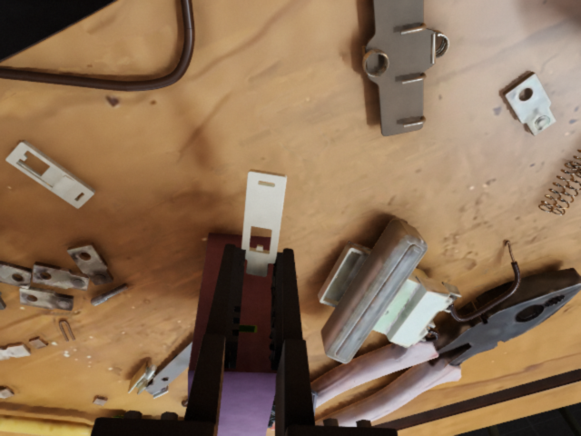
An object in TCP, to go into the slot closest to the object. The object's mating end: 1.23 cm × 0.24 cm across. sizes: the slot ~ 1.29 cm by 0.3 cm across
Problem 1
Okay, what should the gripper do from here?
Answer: Tilt the object's back end 8° towards the camera, pivoting on its leading end. Roll it 11° counterclockwise, as seen from its back end. Move the object 4 mm left and 7 mm towards the camera. Then push it straight in.
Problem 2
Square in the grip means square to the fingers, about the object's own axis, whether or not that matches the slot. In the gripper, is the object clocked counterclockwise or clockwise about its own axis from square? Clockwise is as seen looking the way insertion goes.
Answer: clockwise
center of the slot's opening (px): (238, 328)
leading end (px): (256, 273)
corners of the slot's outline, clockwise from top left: (221, 324), (255, 325), (255, 332), (220, 330)
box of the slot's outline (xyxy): [220, 324, 255, 332]
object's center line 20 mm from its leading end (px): (261, 225)
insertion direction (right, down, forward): [-0.15, 0.79, 0.59]
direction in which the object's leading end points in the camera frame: [-0.13, 0.87, 0.47]
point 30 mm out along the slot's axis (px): (244, 270)
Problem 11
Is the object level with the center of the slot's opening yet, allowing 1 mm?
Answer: no
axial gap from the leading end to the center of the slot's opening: 23 mm
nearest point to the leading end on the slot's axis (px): (242, 286)
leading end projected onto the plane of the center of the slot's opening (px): (250, 315)
